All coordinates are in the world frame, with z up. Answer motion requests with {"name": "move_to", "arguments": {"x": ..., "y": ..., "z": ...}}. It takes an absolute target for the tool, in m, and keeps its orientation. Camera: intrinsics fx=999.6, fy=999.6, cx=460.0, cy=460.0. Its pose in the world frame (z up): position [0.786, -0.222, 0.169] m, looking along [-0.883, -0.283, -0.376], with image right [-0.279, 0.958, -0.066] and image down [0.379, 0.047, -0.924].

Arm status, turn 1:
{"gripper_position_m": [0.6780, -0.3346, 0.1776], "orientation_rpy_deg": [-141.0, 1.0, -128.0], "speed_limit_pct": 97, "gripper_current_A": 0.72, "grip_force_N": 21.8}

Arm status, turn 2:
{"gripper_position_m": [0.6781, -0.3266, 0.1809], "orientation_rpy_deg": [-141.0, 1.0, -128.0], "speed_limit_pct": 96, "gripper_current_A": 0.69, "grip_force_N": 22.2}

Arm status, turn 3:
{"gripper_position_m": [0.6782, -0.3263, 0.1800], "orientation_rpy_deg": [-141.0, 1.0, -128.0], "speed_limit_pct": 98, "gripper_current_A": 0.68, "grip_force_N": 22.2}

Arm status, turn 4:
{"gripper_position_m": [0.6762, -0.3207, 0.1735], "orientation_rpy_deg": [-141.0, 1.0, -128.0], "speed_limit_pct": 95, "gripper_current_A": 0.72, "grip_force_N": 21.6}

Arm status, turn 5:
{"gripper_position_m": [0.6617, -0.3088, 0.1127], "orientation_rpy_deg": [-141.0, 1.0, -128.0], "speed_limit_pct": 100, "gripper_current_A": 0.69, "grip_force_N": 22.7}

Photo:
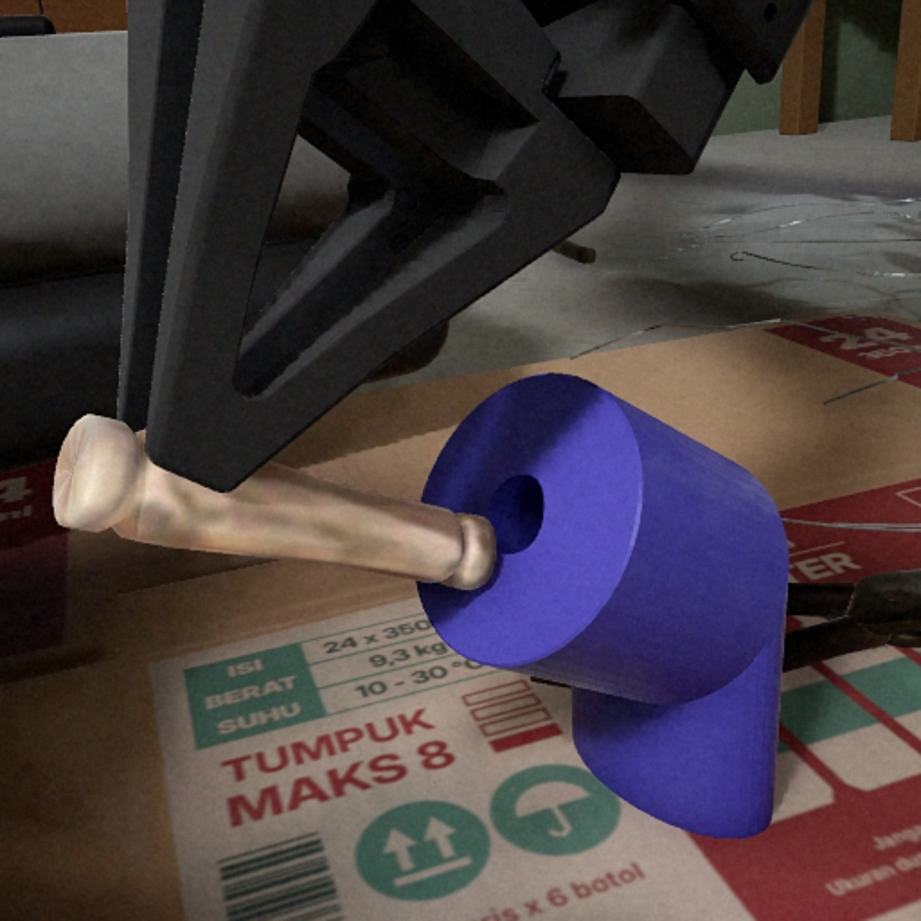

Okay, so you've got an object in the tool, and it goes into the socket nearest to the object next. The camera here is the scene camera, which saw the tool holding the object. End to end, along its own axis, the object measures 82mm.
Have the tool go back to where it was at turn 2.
{"name": "move_to", "arguments": {"x": 0.6781, "y": -0.3266, "z": 0.1809}}
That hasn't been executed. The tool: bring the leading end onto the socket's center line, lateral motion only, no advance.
{"name": "move_to", "arguments": {"x": 0.6594, "y": -0.3020, "z": 0.1214}}
